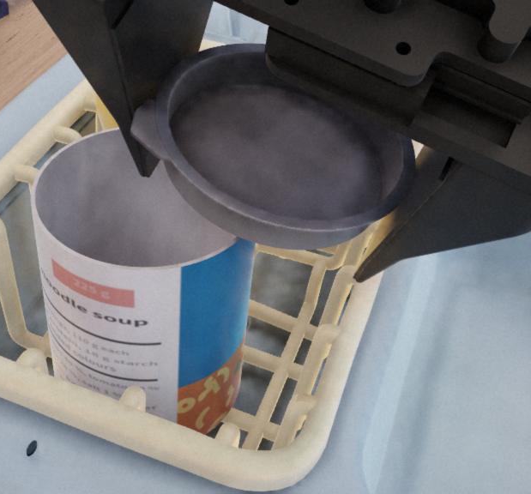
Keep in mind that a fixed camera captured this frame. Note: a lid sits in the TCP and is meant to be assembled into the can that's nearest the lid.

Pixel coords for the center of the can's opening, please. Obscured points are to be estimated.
(146, 190)
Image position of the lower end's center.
(274, 160)
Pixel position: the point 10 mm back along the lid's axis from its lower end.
(285, 132)
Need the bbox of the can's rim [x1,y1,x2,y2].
[34, 128, 256, 267]
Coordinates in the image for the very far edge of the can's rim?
(156, 127)
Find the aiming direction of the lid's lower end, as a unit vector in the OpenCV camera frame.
[-0.20, 0.63, 0.75]
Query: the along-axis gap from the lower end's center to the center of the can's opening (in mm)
14.2
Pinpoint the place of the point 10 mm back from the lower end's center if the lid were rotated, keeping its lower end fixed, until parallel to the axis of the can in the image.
(279, 128)
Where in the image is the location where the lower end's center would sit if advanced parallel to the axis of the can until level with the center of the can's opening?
(269, 203)
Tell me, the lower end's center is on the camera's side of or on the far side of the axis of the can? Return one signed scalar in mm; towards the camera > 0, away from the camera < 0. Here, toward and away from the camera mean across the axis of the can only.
2.0
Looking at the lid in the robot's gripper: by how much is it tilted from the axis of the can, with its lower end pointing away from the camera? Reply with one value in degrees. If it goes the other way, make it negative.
7
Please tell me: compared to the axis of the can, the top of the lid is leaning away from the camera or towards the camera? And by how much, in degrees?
7° towards
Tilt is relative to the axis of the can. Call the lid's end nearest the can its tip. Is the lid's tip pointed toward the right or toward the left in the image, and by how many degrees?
Toward the left, 9°
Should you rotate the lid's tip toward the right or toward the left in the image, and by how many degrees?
Toward the right, 9°
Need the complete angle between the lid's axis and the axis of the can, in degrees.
11
